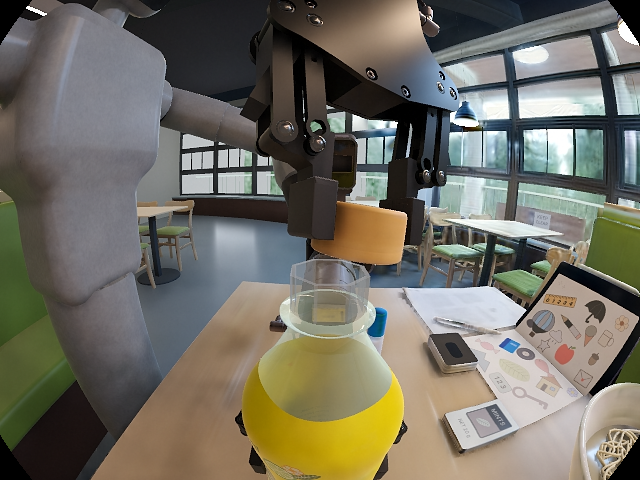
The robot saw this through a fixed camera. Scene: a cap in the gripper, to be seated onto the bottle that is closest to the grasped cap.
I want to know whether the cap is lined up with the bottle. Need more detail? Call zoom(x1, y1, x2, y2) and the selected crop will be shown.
zoom(270, 140, 500, 370)
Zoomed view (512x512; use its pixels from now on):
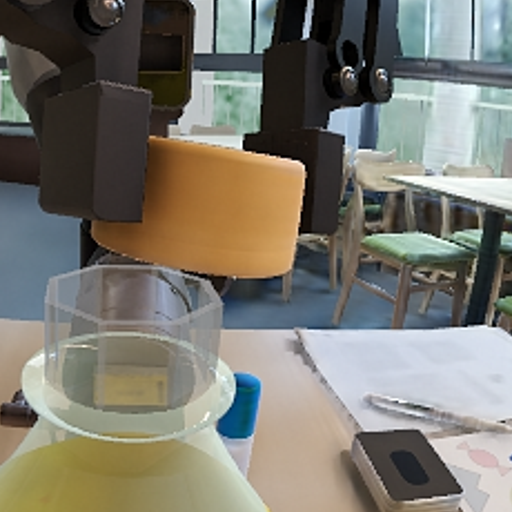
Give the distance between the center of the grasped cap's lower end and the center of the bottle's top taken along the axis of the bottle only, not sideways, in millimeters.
4 mm
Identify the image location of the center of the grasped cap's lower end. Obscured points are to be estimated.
(190, 250)
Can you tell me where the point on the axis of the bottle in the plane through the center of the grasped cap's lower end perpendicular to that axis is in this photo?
(133, 265)
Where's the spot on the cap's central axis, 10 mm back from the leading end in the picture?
(201, 186)
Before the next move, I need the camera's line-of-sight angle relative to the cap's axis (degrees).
80°
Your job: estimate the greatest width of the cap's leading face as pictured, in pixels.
204 px
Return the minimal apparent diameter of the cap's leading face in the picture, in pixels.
37 px
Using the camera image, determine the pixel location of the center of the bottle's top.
(132, 290)
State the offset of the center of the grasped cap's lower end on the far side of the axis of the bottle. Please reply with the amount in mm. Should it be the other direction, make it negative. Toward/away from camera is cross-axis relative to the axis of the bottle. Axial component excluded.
9
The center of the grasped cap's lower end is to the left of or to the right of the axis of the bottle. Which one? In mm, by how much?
Right, 8 mm
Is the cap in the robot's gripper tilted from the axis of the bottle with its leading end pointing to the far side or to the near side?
Near side
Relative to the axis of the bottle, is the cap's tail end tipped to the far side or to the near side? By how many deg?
Far side, 5°
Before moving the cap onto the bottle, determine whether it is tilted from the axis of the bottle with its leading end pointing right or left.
Left
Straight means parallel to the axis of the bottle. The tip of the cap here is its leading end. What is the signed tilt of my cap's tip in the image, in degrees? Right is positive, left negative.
-6°
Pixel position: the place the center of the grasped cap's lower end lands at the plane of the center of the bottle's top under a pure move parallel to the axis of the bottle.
(189, 273)
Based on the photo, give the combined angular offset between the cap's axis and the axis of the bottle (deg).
8°
